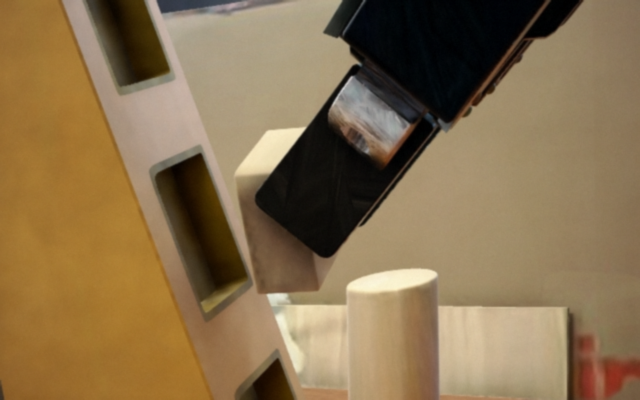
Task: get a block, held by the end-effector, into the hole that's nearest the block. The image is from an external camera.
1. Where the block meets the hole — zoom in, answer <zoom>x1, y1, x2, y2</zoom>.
<zoom>70, 80, 380, 390</zoom>
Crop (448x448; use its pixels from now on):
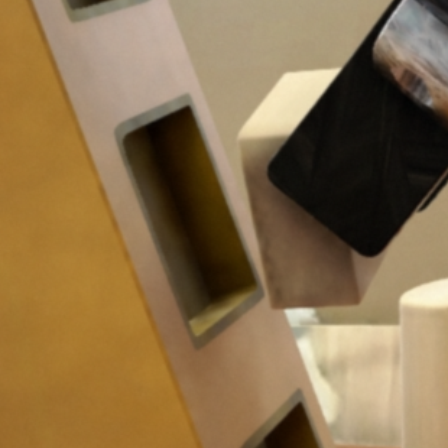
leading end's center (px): (276, 189)
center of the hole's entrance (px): (192, 216)
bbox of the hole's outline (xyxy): [118, 104, 259, 338]
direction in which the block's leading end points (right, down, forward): [-0.96, 0.08, 0.26]
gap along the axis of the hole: 1.50 cm
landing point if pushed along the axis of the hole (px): (192, 218)
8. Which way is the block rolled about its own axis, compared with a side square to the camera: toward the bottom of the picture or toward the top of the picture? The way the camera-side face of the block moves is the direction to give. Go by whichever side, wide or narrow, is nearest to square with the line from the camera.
down
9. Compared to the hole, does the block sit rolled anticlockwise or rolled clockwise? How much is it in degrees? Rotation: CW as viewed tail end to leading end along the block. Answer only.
11 degrees anticlockwise
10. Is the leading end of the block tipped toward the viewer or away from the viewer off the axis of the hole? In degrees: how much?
1 degree toward
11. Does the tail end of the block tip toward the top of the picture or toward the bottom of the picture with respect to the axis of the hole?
down
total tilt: 13 degrees
